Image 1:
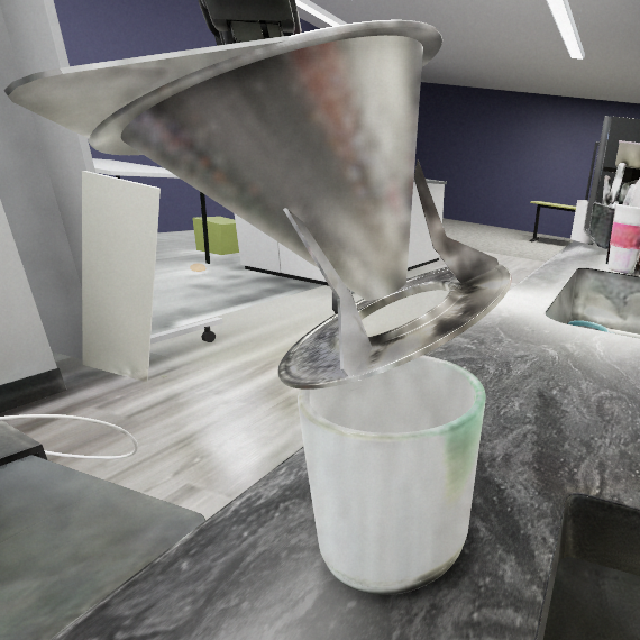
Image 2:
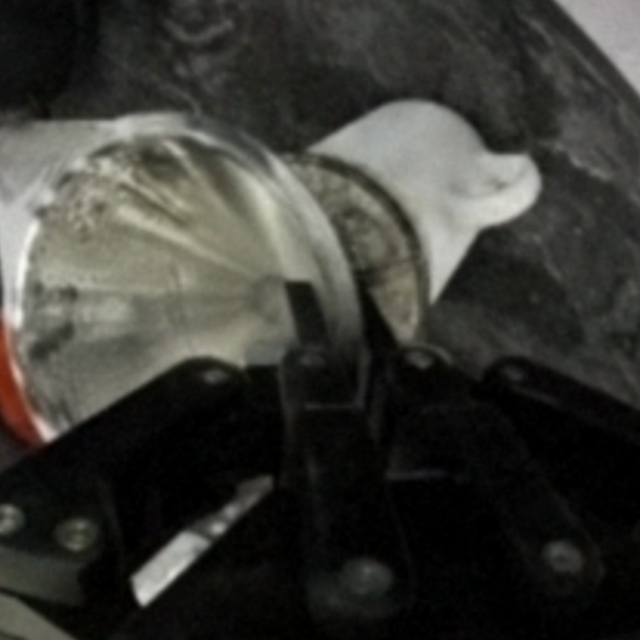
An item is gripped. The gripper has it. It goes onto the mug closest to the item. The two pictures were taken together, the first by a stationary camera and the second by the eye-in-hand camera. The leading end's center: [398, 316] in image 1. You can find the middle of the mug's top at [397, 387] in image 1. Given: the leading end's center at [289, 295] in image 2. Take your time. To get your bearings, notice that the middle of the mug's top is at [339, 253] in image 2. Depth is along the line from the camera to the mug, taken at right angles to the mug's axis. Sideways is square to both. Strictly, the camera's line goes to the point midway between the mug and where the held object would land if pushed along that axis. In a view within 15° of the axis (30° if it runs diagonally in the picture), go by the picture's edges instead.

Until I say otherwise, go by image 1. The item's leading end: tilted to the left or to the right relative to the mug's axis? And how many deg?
26° right
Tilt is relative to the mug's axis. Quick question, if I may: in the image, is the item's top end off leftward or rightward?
It is off 26° leftward.
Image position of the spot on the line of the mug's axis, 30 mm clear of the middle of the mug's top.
[398, 324]
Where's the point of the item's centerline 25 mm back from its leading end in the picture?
[370, 260]
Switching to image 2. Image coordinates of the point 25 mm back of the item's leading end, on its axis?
[257, 303]
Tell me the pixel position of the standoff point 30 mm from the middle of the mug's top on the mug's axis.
[299, 291]
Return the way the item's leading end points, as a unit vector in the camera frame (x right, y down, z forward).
[0.55, -0.05, 0.83]
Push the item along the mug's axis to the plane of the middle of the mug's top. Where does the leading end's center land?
[336, 251]
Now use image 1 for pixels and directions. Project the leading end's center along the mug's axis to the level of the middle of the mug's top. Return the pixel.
[397, 388]
